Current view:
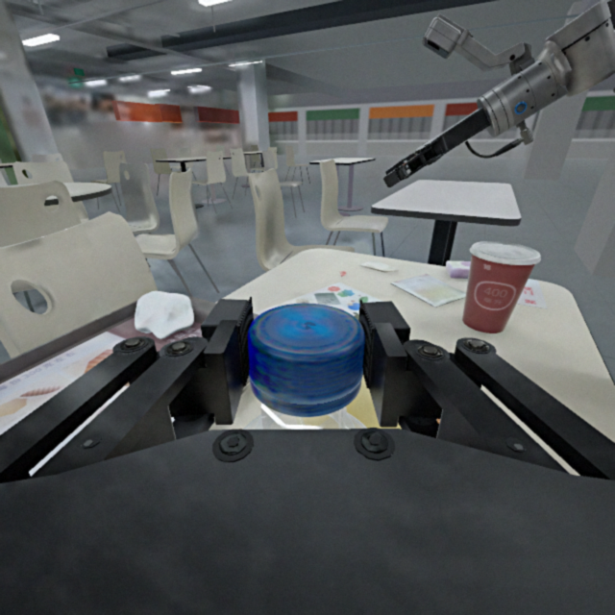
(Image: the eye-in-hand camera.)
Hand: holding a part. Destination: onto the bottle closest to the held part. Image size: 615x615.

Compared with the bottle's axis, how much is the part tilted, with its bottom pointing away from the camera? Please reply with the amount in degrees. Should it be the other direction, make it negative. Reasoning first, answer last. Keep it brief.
Bottom at [305, 377]
10 mm back along its center line: [306, 347]
If it were straight, that would be at [305, 349]
The difference has a component of 1.2 px further from the camera
At about 2.16 px/mm, that's 1.2 / 2.16 = 0.6 mm
Its tail end leans asin(0.6 / 10) = 3° that way, so its bottom points nearer to the camera
Final answer: -3

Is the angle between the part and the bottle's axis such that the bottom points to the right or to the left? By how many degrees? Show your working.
Bottom at [305, 377]
10 mm back along its center line: [306, 347]
If it were straight, that would be at [305, 349]
The difference has a component of 0.7 px to the right
At about 3.69 px/mm, that's 0.7 / 3.69 = 0.2 mm
Its tail end leans asin(0.2 / 10) = 1° that way, so its bottom points to the left
Final answer: left, 1 degree
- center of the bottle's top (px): [304, 396]
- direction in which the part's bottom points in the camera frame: [-0.02, 0.91, 0.42]
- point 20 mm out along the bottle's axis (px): [304, 340]
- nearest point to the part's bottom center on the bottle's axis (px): [304, 376]
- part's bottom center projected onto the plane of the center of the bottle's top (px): [305, 397]
